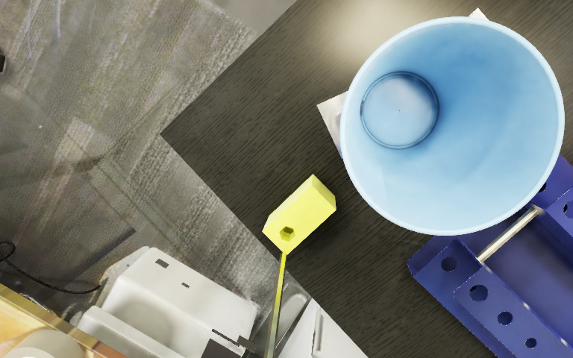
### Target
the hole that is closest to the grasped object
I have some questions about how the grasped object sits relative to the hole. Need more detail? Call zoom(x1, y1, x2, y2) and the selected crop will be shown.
zoom(230, 190, 330, 290)
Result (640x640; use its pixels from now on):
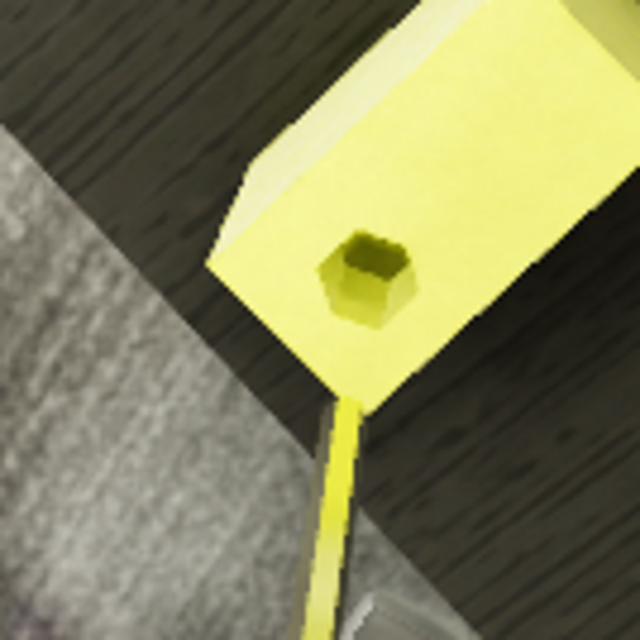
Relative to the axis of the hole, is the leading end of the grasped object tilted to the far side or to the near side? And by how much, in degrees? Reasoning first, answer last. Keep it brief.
If it were straight, the grasped object would be seen about 21° from end-on
It's seen about 29° from end-on
Its rear end leans 29 - 21 = 8° to the far side, so its leading end points to the near side
=> Near side, 8°
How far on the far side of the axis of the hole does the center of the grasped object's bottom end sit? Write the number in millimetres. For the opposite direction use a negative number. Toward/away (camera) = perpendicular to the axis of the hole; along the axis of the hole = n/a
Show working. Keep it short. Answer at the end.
Leading end at (346, 411), hole at (368, 280)
Gap along the axis ≈ 15.5 mm
Pushed straight in, it lands at (359, 358)
Its miss has a component of 78.2 px to the far side
Scale that way ≈ 9.13 px/mm
Offset = 78.2 / 9.13 = 8.6 mm
=> 8.6
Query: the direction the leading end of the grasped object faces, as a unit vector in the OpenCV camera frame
[0.09, -0.33, 0.94]
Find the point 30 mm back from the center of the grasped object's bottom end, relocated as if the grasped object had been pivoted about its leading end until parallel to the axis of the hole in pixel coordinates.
(316, 530)
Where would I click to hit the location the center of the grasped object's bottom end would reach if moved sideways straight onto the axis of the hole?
(355, 328)
